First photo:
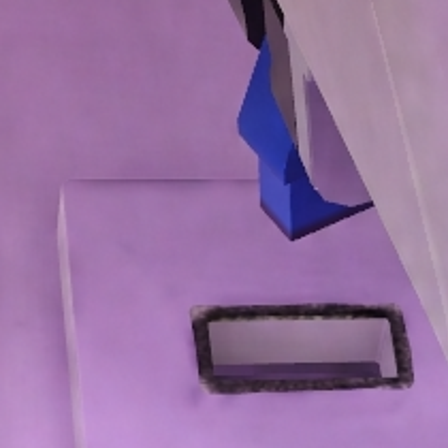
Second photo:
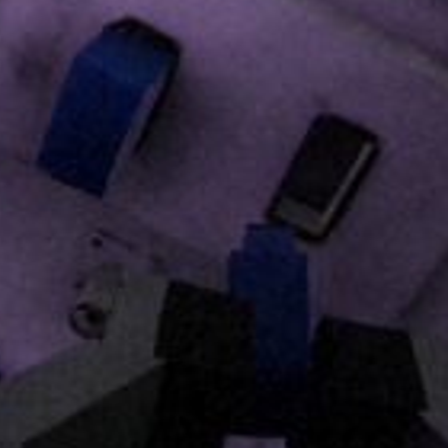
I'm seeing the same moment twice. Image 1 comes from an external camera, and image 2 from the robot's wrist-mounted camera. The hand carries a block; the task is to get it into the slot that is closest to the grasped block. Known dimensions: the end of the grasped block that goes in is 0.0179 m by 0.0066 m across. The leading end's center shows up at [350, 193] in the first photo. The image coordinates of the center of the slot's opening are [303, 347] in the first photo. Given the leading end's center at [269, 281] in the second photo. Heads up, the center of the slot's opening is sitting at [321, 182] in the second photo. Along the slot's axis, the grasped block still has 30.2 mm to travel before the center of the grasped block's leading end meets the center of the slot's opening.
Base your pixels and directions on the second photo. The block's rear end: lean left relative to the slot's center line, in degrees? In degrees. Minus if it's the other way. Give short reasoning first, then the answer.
Leading end at [269, 281]
20 mm back along its center line: [267, 371]
If it were straight, that would be at [238, 380]
The difference has a component of 25.5 px right
At about 8.76 px/mm, that's 25.5 / 8.76 = 2.9 mm
Its rear end leans asin(2.9 / 20) = 8° that way, so its leading end points left
Answer: -8
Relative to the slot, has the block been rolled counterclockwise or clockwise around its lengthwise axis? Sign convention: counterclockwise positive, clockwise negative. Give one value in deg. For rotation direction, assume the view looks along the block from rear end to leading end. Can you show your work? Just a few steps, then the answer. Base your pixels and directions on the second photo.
Across its leading end, its midline runs from [245, 281] to [293, 282]
Matched to the slot, that would run from [247, 272] to [290, 290]
So it's rolled about 24° counterclockwise
Answer: 24
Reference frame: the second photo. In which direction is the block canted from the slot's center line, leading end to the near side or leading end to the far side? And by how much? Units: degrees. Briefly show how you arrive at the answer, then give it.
Leading end at [269, 281]
20 mm back along its center line: [267, 371]
If it were straight, that would be at [238, 380]
The difference has a component of 14.0 px to the near side
At about 6.29 px/mm, that's 14.0 / 6.29 = 2.2 mm
Its rear end leans asin(2.2 / 20) = 6° that way, so its leading end points to the far side
Answer: 6° to the far side
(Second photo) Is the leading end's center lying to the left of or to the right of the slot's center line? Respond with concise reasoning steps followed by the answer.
Leading end at [269, 281], slot at [321, 182]
Gap along the axis ≈ 30.2 mm
Pushed straight in, it lands at [301, 178]
Its miss has a component of 21.1 px left
Scale that way ≈ 5.99 px/mm
Offset = 21.1 / 5.99 = 3.5 mm
Answer: Left
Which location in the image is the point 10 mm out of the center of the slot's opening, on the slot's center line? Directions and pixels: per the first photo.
[313, 290]
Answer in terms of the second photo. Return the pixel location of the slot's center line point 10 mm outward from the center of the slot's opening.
[314, 212]
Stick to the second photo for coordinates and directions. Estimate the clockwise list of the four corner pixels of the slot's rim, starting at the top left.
[325, 120], [374, 145], [318, 239], [271, 216]
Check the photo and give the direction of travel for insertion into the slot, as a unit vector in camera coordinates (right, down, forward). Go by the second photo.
[0.19, -0.44, 0.88]
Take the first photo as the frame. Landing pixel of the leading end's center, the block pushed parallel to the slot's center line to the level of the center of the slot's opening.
[315, 371]
